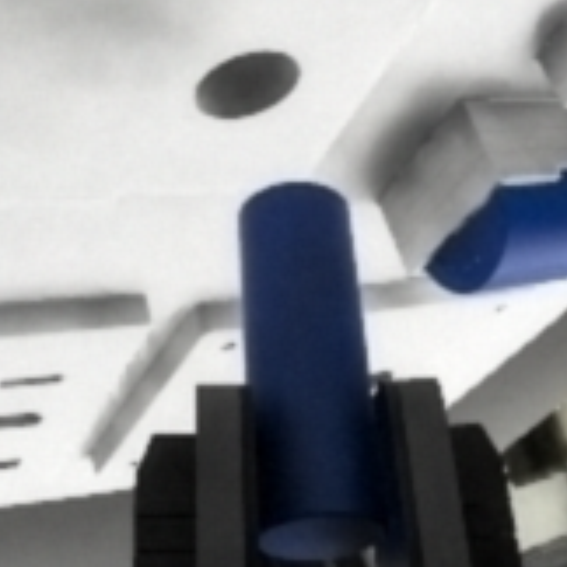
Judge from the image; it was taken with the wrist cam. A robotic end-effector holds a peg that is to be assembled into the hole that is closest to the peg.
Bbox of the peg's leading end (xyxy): [237, 178, 349, 247]
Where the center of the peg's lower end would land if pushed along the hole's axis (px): [247, 87]
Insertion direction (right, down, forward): [-0.31, -0.78, 0.54]
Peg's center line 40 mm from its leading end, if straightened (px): [389, 474]
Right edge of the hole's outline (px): [299, 68]
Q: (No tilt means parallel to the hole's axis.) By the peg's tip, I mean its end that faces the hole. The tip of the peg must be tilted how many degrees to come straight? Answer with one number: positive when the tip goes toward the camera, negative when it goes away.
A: +12°
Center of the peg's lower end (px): [293, 214]
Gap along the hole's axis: 23.1 mm
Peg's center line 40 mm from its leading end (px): [315, 471]
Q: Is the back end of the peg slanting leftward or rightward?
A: It slants leftward.
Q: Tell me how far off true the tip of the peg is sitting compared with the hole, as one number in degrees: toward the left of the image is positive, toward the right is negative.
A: -12°
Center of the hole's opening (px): [247, 86]
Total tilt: 17°
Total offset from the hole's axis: 0.2 mm
